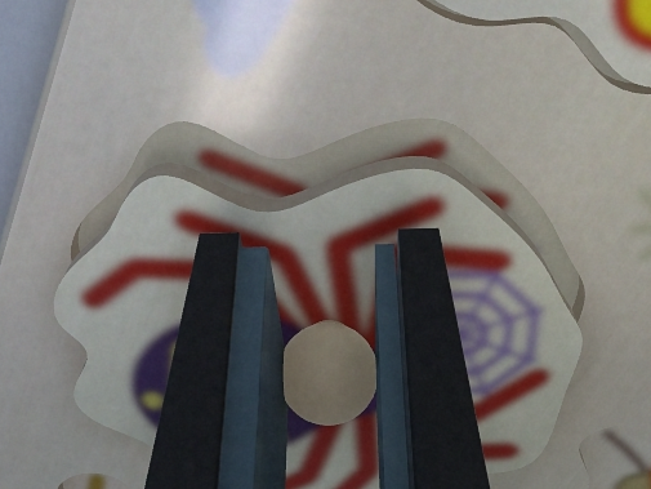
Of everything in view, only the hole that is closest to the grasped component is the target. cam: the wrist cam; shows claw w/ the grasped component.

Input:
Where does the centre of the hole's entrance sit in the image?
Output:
(322, 312)
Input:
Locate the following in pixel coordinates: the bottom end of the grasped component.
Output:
(314, 348)
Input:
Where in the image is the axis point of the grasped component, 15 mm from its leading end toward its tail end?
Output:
(310, 428)
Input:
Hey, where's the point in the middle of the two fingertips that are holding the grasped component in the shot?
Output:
(324, 316)
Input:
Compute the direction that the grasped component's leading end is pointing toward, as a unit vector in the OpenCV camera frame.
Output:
[0.04, -0.46, 0.89]
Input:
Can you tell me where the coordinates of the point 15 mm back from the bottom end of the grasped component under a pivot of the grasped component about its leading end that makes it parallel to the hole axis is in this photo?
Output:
(308, 427)
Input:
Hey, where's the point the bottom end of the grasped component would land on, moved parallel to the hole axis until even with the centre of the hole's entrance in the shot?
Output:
(316, 331)
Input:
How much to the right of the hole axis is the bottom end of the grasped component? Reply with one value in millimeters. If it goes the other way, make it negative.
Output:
-1
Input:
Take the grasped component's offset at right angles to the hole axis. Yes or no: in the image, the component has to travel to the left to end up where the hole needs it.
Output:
No
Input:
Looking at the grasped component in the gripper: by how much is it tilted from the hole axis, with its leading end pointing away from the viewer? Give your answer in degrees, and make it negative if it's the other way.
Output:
0
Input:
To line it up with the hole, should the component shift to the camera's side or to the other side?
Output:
the camera's side
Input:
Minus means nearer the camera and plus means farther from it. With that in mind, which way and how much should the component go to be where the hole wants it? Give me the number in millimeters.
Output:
-3 mm
